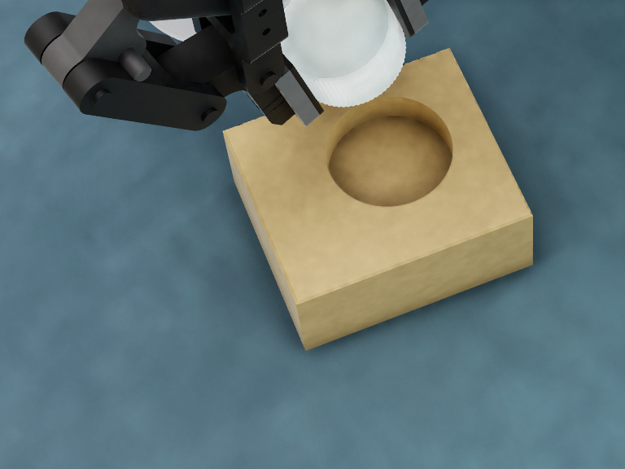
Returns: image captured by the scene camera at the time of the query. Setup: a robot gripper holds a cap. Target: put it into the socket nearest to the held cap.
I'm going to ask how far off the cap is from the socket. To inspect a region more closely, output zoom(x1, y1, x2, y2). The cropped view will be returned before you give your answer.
zoom(150, 0, 500, 350)
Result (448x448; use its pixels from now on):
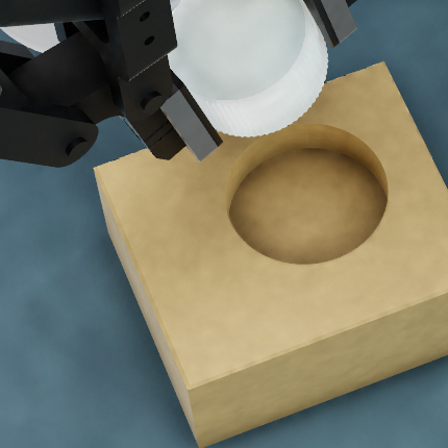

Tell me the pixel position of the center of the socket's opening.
[306, 193]

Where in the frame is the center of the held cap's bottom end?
[255, 69]

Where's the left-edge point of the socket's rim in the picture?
[225, 202]

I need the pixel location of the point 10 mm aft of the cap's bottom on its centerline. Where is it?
[244, 49]

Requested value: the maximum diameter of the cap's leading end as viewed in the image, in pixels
150

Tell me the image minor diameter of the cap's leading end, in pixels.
130

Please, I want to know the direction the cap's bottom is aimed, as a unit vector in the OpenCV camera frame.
[0.27, 0.35, 0.90]

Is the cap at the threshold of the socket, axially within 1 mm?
No

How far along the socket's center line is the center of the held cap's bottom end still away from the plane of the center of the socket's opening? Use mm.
31 mm

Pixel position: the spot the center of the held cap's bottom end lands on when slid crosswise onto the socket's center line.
[298, 119]

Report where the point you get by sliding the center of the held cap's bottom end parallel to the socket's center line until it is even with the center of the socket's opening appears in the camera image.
[265, 144]

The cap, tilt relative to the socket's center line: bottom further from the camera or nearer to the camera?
Further

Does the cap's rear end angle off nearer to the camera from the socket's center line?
Yes

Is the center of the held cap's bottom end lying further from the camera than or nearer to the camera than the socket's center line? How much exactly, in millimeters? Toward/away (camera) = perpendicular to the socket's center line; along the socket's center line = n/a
14 mm further
